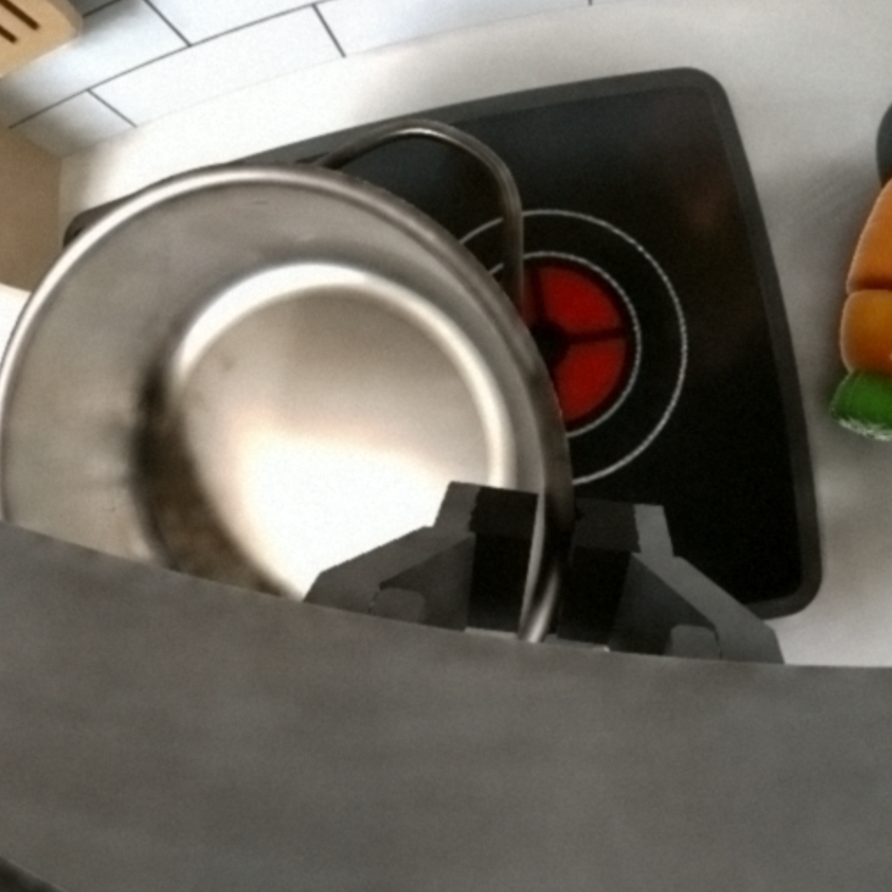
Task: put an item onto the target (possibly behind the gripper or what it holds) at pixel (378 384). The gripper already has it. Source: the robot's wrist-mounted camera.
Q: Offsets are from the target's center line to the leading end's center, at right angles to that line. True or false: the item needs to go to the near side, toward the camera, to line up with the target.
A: False
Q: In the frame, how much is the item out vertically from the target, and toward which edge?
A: 26 mm, toward the bottom edge
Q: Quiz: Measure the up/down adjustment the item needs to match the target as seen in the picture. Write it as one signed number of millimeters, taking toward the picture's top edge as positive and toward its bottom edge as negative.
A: +26 mm
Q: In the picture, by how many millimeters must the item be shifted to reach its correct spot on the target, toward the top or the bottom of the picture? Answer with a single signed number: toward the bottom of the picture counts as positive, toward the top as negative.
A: -26 mm
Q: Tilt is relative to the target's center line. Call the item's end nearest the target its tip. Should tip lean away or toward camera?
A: toward
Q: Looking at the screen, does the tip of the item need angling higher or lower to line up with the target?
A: Lower
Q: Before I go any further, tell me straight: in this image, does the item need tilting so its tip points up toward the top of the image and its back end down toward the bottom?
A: No
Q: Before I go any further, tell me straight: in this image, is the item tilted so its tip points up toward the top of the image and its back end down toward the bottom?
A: Yes
